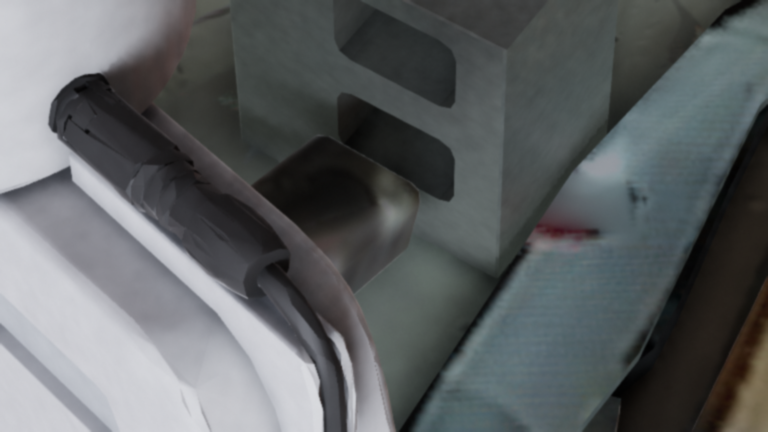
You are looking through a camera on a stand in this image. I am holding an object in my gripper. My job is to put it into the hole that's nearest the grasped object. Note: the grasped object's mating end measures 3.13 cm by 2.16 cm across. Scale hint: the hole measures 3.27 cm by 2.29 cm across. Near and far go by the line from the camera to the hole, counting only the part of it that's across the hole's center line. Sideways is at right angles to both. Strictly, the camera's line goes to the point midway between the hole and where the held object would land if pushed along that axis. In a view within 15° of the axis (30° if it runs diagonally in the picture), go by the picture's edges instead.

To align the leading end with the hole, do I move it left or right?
Left
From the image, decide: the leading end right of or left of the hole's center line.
Right
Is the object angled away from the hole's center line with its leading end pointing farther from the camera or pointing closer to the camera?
Farther
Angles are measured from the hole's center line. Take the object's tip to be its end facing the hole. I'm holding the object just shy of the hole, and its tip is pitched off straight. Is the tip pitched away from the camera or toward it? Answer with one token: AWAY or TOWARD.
AWAY
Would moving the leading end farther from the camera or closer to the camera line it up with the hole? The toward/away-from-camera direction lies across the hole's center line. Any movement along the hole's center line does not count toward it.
Closer
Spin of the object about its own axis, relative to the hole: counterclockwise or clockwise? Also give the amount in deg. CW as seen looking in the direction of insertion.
3° clockwise
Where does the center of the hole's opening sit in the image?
(395, 146)
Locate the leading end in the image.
(364, 189)
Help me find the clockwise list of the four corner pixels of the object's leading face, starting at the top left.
(319, 125), (426, 186), (409, 253), (303, 192)
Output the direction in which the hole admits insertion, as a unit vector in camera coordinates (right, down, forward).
[0.56, -0.67, 0.48]
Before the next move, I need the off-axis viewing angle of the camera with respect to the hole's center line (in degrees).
60
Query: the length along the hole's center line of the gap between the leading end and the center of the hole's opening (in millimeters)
12.9
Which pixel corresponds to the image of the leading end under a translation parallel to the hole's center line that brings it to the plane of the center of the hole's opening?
(395, 152)
